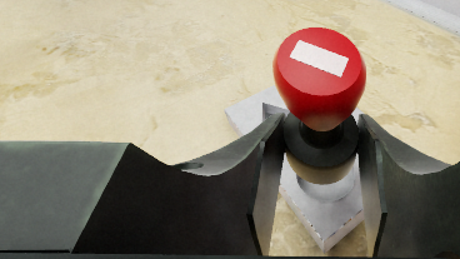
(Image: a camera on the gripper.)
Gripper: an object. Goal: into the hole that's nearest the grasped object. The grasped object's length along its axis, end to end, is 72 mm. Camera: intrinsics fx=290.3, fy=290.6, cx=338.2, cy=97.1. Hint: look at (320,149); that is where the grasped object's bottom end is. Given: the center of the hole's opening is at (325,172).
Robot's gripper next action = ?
Swing the object's top 11° away from the viewer, pivoting on its bottom. Move the object 2.2 mm to the right and 9.9 mm away from the viewer. Then guide it straight in.
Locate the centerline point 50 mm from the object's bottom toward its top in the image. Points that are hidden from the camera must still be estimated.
(317,96)
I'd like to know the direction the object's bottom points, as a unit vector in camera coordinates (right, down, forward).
[-0.02, 0.57, 0.82]
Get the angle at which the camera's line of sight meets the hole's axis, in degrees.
31°
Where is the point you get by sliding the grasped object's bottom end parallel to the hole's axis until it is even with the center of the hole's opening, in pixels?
(322,186)
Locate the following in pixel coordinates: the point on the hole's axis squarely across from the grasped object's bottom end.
(324,134)
